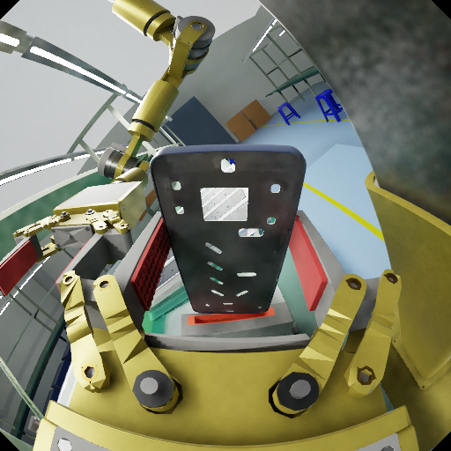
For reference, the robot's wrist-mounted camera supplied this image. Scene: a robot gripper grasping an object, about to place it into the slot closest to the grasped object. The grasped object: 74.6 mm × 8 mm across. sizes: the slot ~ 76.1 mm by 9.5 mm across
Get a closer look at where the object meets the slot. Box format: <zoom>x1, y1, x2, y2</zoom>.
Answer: <zoom>110, 110, 380, 380</zoom>
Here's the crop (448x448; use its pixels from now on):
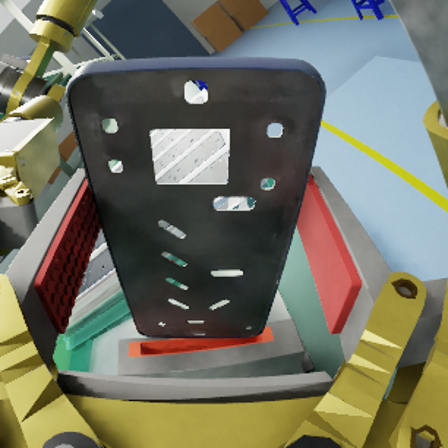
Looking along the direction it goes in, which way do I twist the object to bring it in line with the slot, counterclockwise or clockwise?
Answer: Twist it 7.3° counterclockwise.
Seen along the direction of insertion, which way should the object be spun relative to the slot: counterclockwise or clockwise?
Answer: It should be spun counterclockwise.
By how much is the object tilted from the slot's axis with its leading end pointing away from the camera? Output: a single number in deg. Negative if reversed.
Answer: 9.8
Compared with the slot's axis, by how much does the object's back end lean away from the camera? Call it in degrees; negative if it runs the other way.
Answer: -9.8
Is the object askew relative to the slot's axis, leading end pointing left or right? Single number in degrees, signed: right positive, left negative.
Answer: -1.0
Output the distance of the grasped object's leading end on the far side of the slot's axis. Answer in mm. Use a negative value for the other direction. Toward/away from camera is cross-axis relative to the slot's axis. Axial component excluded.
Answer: 2
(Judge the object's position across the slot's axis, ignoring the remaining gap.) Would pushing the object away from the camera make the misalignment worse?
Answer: Yes
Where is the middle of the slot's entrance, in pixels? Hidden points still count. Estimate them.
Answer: [201, 343]
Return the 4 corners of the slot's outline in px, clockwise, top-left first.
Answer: [140, 342], [259, 329], [262, 340], [140, 355]
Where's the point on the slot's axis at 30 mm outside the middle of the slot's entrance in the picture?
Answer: [199, 315]
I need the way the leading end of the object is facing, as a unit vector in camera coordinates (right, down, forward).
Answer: [0.03, 0.74, 0.67]
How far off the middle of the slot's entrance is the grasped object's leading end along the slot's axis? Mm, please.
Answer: 9 mm
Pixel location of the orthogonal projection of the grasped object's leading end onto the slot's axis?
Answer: [200, 335]
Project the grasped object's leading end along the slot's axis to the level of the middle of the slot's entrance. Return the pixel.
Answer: [200, 340]
